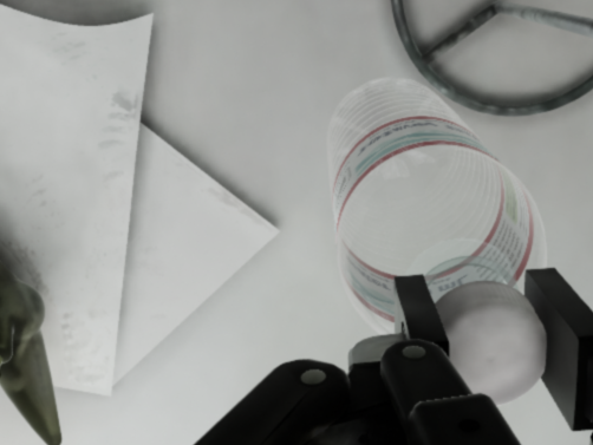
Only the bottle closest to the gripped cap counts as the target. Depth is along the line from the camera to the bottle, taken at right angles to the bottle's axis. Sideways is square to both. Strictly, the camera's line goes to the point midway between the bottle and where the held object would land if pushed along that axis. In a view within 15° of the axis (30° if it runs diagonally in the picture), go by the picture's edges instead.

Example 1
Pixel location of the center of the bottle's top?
(466, 308)

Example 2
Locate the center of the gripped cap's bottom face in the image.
(480, 334)

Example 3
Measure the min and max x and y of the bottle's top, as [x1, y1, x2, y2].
[411, 257, 520, 357]

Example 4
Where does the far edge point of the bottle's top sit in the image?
(486, 351)

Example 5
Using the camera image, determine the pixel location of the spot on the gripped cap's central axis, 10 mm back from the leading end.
(489, 355)

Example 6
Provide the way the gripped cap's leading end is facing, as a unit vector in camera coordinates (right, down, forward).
[-0.06, -0.34, 0.94]

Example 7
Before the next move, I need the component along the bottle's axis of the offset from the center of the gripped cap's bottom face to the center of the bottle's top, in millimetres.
12.9 mm

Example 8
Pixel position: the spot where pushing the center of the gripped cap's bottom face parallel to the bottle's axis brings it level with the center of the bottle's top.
(468, 308)

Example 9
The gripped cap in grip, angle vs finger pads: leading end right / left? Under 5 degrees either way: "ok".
ok

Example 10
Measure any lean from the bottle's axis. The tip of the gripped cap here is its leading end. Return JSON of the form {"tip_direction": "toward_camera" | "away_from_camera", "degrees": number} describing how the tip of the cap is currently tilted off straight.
{"tip_direction": "away_from_camera", "degrees": 2.9}

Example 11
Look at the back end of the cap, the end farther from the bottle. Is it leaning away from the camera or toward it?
Toward it

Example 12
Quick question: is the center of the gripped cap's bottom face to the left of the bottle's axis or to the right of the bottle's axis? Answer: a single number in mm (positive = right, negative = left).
0.5
